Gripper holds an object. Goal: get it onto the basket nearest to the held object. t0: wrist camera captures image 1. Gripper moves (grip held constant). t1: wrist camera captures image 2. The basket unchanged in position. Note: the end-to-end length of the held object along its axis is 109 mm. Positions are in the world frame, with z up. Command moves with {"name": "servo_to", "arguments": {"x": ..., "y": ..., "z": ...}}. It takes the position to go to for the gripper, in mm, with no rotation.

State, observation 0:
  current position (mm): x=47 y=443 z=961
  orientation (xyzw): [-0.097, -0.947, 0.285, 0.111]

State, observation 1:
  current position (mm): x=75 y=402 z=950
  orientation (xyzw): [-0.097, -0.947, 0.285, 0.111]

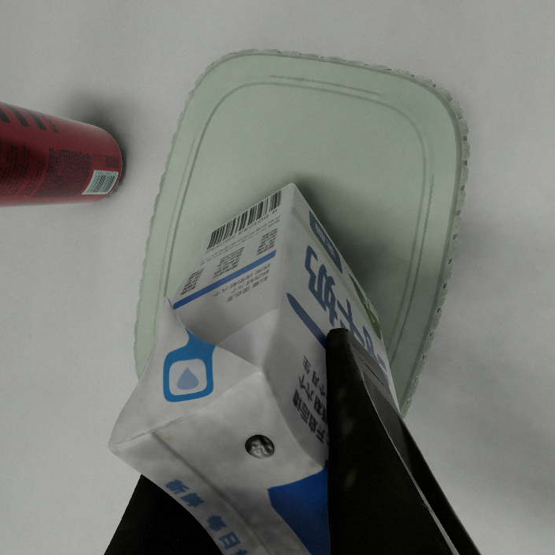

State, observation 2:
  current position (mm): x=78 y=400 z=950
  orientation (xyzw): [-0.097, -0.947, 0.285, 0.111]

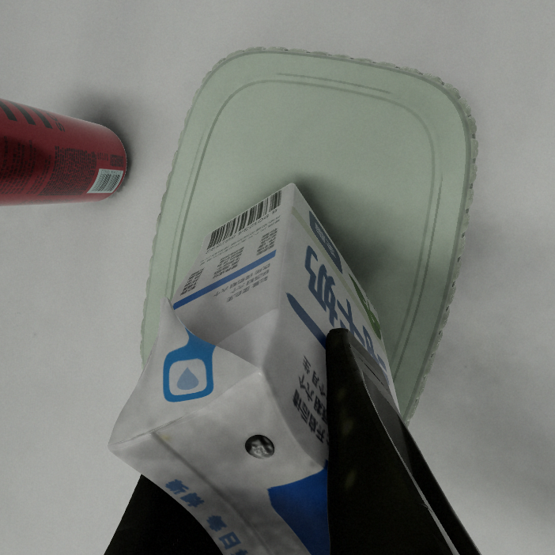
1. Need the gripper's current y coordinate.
400
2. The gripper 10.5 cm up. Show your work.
Now at x=78 y=400 z=950
Move by x=0 y=0 z=105
x: 78 + 0 = 78
y: 400 + 0 = 400
z: 950 + 105 = 1055
Final answer: {"name": "servo_to", "arguments": {"x": 78, "y": 400, "z": 1055}}
